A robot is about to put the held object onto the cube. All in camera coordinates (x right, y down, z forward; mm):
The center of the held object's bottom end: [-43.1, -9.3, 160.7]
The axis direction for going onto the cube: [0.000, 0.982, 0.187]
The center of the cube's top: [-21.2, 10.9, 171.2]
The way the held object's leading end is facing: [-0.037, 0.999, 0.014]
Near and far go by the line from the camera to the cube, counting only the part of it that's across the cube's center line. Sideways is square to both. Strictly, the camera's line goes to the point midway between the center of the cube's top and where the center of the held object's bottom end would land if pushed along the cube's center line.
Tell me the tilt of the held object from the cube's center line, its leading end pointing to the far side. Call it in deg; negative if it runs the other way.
-9
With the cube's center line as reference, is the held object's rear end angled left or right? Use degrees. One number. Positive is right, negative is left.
+4
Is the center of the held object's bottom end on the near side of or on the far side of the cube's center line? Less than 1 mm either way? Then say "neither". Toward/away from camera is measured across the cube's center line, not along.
near side
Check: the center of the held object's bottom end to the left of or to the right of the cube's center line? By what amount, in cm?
left, 2.27 cm
